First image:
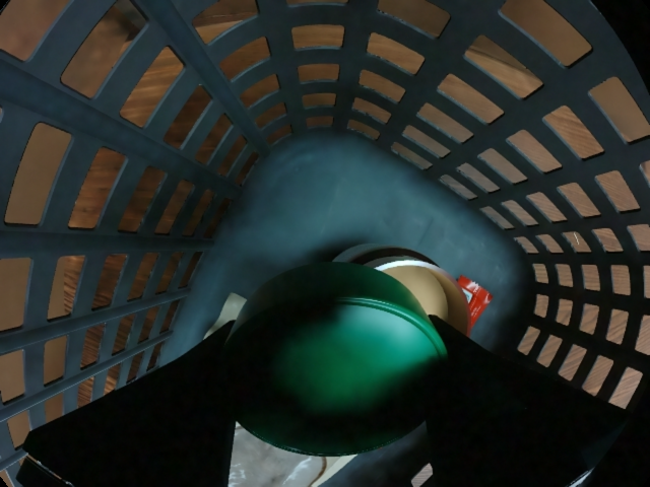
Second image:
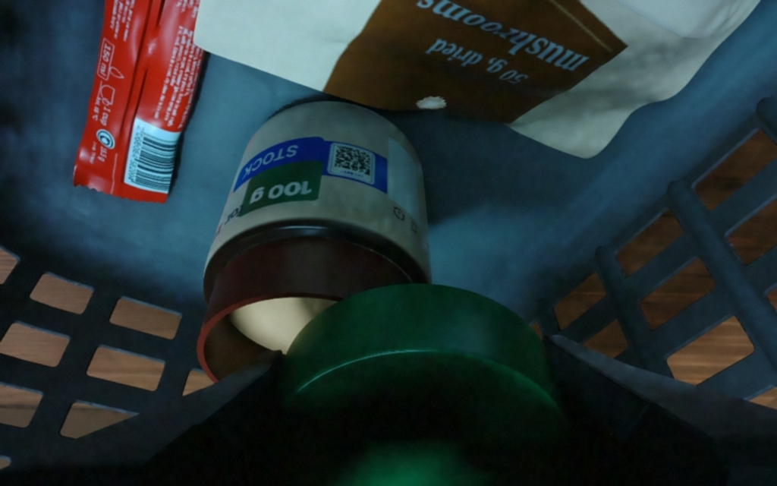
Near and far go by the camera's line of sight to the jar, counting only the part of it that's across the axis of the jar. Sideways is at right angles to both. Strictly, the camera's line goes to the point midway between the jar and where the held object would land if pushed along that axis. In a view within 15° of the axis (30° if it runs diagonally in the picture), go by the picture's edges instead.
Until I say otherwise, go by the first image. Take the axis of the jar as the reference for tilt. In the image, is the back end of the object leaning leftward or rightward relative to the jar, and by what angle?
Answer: Leftward, 5°

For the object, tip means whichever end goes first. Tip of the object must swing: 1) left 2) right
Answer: 1

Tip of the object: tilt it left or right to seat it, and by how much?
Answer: Left by 5°

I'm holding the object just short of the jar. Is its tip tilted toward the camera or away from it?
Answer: Toward the camera.

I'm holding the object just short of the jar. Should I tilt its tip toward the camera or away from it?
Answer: Away from the camera.

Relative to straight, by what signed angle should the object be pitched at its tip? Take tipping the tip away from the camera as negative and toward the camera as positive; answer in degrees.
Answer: -13°

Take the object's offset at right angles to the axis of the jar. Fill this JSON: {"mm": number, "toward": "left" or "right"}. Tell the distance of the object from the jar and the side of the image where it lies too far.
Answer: {"mm": 26, "toward": "left"}

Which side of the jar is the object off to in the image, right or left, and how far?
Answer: Left, 26 mm

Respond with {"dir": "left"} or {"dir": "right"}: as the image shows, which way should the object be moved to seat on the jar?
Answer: {"dir": "right"}
